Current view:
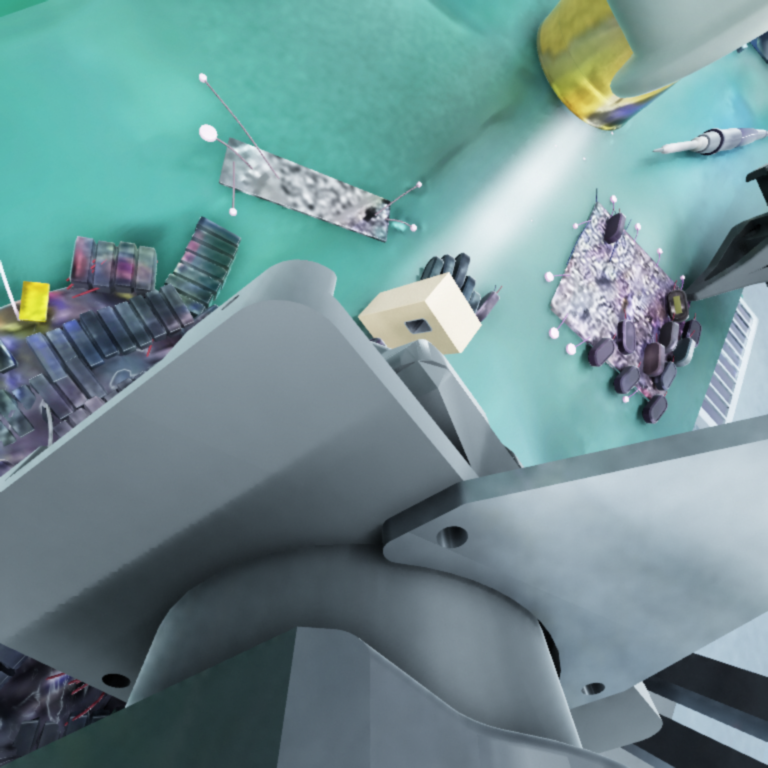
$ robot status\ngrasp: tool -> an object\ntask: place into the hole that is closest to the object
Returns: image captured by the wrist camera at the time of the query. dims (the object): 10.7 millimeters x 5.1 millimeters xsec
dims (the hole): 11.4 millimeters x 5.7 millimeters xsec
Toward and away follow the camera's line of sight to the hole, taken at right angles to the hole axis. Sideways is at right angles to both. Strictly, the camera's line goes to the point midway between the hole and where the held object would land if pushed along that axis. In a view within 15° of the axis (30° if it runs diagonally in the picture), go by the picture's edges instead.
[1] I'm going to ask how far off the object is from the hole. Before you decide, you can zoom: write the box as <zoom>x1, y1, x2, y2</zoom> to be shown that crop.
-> <zoom>340, 250, 450, 360</zoom>
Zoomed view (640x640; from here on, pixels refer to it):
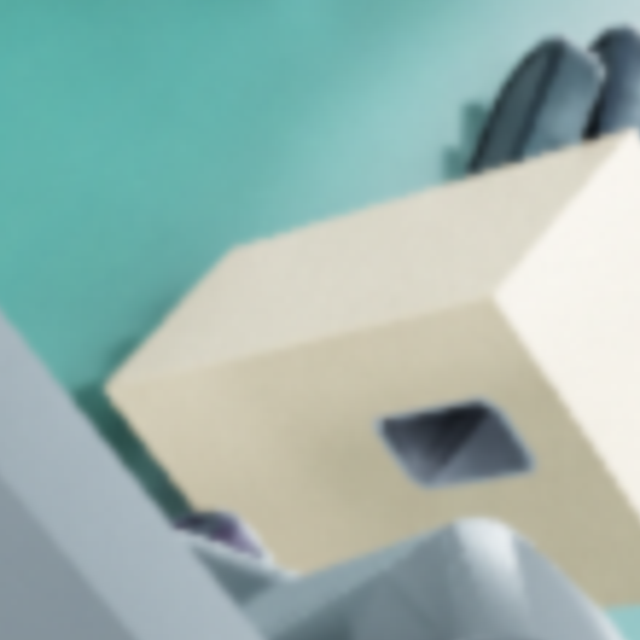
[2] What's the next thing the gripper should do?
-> Shift the object 7 mm right and 3 mm to the far side. Then guide it straight in.
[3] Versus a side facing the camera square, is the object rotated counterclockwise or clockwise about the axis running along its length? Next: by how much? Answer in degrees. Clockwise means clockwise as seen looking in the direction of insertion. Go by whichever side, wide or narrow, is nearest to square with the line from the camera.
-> 22.4° clockwise
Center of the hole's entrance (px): [453, 445]
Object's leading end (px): [230, 533]
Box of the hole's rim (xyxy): [374, 399, 536, 487]
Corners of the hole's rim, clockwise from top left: [374, 422], [488, 399], [536, 469], [420, 487]
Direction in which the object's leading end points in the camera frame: [0.56, -0.72, 0.42]
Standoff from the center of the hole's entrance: 18 mm
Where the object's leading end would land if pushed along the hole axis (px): [386, 350]
